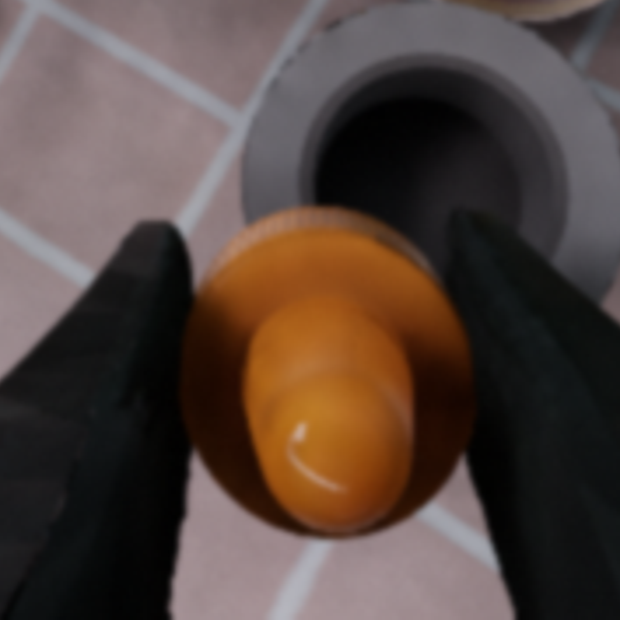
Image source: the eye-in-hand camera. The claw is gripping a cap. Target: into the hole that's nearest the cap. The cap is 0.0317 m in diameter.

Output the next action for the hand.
Swing the cap's upper end 8° toward the top of the picture, pivoting on its lower end. Shift the cap 16 mm to the right and 20 mm toward the top of the picture. Then push it straight in.
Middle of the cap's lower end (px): (321, 343)
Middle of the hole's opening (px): (431, 182)
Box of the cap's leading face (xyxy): [188, 206, 457, 485]
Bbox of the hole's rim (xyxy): [313, 67, 553, 306]
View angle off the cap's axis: 11°
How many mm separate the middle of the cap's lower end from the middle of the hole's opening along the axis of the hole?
Unclear when looking along the axis: probably 10 to 25 mm. A side view would help.
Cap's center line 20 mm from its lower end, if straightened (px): (320, 352)
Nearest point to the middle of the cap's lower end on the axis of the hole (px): (444, 170)
